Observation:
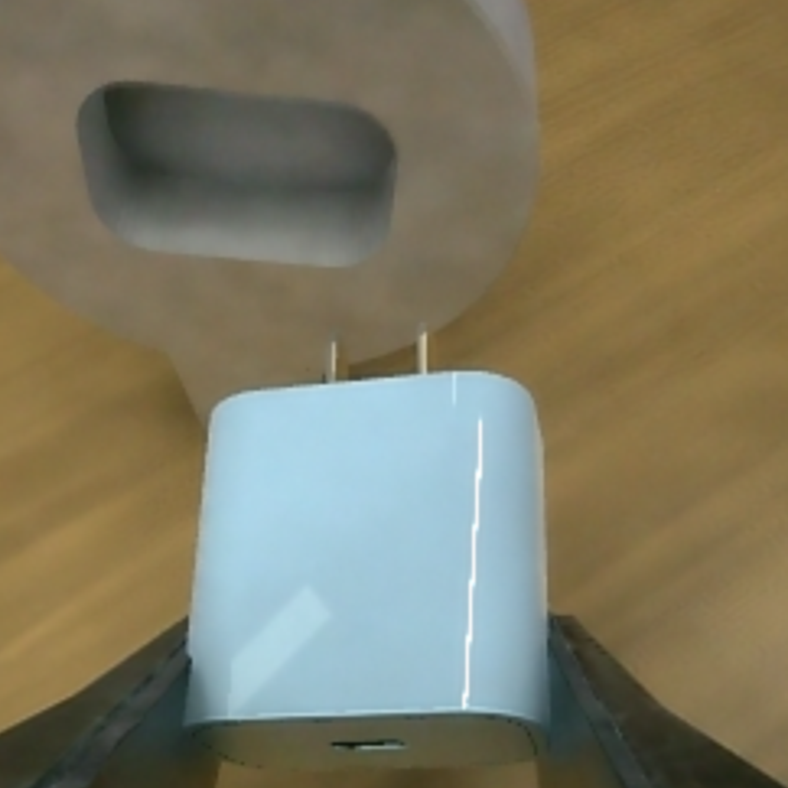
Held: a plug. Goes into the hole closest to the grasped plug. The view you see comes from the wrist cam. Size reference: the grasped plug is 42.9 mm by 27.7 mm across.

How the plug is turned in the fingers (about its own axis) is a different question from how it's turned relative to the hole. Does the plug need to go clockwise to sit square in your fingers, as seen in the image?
Yes
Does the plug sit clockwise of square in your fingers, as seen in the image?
No
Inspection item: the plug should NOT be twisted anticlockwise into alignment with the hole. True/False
True
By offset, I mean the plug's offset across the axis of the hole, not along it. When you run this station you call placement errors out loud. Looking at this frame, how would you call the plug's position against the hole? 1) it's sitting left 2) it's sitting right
2
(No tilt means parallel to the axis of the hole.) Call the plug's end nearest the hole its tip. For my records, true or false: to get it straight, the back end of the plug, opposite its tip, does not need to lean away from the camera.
True
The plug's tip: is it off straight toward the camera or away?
Toward, by 7°.
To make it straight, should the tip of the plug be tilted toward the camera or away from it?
The tip should be tilted 7° away from the camera.
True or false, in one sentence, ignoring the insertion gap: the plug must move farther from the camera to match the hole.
True, it must move farther from the camera.
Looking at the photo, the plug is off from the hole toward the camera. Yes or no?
Yes
